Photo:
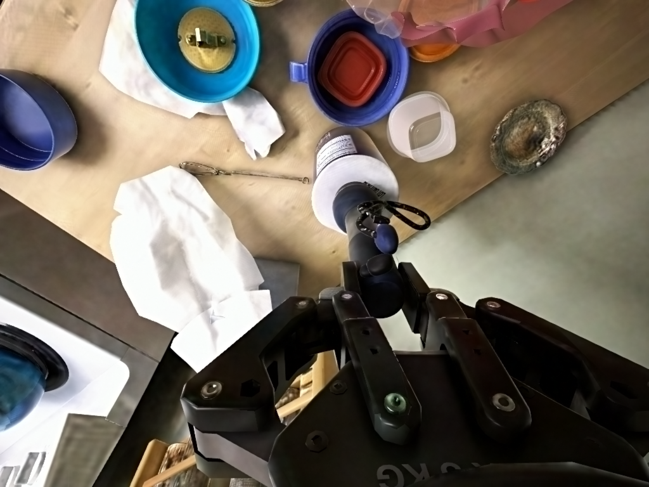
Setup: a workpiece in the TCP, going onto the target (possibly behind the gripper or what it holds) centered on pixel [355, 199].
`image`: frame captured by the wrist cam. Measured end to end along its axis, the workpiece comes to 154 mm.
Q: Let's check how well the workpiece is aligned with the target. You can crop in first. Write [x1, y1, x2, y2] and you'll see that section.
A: [250, 100, 460, 310]
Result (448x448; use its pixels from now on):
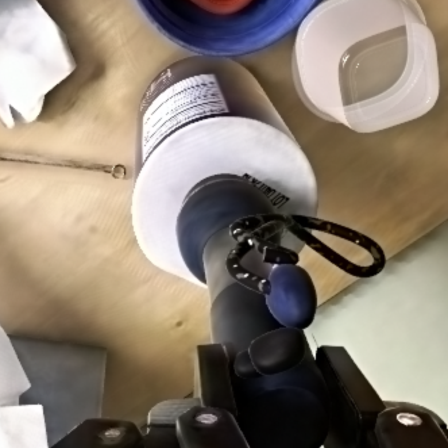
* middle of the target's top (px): x=225, y=211
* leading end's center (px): x=223, y=215
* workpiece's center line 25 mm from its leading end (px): x=228, y=235
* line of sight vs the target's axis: 24.5°
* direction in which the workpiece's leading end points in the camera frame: [0.00, -0.45, 0.89]
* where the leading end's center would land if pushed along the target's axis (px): x=221, y=210
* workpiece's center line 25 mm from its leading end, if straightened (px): x=229, y=240

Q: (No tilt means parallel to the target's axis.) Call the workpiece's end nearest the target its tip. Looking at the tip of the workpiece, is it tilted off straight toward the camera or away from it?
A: Away

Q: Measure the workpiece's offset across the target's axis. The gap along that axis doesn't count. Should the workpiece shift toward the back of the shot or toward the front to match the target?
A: Toward the back
